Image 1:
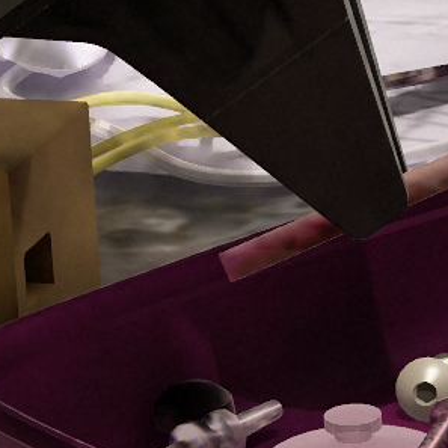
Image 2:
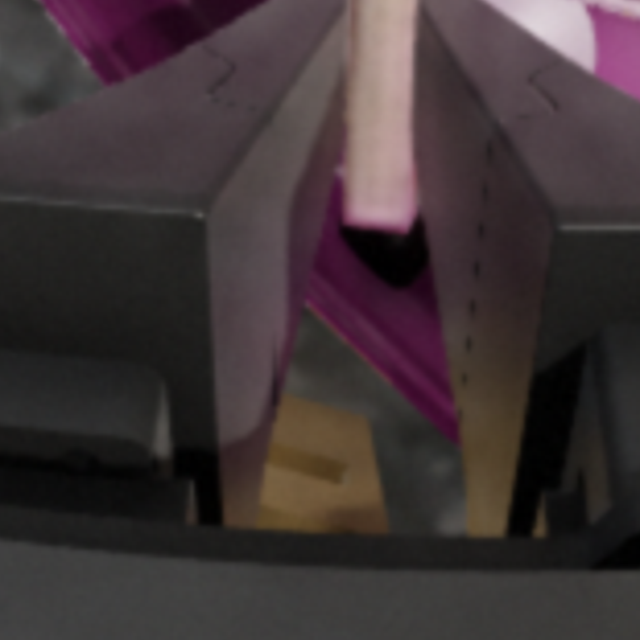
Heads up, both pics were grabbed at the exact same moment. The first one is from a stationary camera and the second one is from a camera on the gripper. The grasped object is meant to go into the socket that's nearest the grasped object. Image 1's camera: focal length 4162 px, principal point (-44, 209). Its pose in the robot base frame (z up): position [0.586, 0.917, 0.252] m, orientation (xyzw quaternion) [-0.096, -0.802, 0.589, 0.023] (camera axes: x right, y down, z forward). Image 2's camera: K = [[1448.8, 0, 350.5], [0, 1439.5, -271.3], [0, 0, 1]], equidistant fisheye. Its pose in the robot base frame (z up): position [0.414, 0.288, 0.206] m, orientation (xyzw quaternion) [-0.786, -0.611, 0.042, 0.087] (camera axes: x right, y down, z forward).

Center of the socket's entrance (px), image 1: (39, 269)
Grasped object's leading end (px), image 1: (228, 267)
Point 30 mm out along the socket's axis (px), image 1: (210, 278)
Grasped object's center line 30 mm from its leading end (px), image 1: (397, 193)
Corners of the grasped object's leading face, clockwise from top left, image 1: (218, 254), (225, 251), (238, 279), (230, 282)
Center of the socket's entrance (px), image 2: (299, 461)
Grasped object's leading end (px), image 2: (379, 219)
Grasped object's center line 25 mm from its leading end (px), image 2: (388, 31)
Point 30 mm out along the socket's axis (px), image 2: (375, 240)
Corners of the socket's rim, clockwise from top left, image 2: (251, 435), (347, 463), (350, 487), (249, 458)
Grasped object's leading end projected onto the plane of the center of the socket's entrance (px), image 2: (295, 465)
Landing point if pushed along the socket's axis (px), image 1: (39, 256)
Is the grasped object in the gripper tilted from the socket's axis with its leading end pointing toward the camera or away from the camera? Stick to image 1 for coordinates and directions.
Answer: Toward
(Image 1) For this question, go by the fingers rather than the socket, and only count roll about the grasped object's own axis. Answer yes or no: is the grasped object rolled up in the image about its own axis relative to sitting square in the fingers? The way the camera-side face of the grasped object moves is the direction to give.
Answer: Yes
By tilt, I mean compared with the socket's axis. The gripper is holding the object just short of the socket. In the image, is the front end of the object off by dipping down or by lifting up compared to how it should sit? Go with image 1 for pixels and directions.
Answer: down
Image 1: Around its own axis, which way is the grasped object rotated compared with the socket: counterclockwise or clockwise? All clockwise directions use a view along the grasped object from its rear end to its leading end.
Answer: Clockwise
